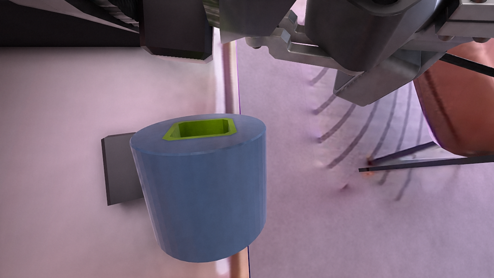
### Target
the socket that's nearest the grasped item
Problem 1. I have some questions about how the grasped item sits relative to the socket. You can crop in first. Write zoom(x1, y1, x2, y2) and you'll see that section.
zoom(40, 0, 280, 240)
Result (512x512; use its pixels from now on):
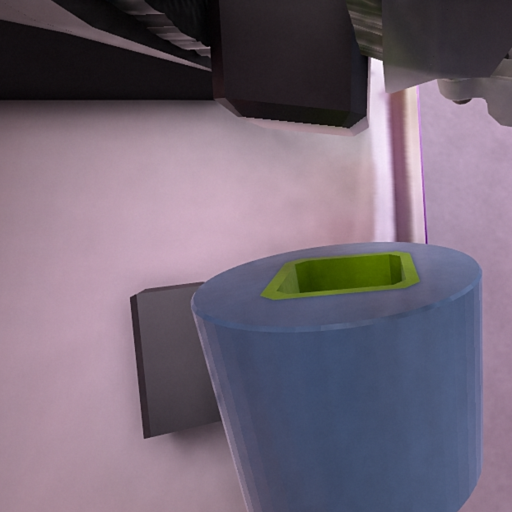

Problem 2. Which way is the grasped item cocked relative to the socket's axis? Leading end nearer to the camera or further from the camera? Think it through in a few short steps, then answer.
Leading end at (302,127)
10 mm back along its center line: (301,59)
If it were straight, that would be at (292,57)
The difference has a component of 0.5 px further from the camera
At about 1.42 px/mm, that's 0.5 / 1.42 = 0.4 mm
Its rear end leans asin(0.4 / 10) = 2° that way, so its leading end points nearer to the camera
=> nearer

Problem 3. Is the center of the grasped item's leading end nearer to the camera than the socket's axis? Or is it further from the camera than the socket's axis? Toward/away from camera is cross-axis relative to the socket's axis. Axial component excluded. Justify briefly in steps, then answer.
Leading end at (302,127), socket at (345,271)
Gap along the axis ≈ 25.8 mm
Pushed straight in, it lands at (325,279)
Its miss has a component of 5.3 px nearer to the camera
Scale that way ≈ 1.44 px/mm
Offset = 5.3 / 1.44 = 3.7 mm
=> nearer

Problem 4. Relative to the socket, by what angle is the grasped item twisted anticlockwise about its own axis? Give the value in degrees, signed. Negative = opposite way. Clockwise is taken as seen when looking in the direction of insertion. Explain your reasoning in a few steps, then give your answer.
Across its leading end, its midline runs from (238,121) to (364,134)
Matched to the socket, that would run from (237,121) to (364,134)
So it's rolled about 1° clockwise
=> -1

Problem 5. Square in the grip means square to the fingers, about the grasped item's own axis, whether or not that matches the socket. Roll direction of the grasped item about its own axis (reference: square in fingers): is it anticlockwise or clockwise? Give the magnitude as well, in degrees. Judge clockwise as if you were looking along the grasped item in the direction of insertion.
1° anticlockwise

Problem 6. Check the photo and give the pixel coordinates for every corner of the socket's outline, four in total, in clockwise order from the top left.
(296,261), (399,253), (407,283), (273,295)

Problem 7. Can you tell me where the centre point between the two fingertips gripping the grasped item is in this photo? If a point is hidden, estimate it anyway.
(310,64)

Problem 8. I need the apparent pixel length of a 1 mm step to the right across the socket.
5.2

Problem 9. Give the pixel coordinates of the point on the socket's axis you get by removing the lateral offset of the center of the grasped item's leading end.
(327,128)
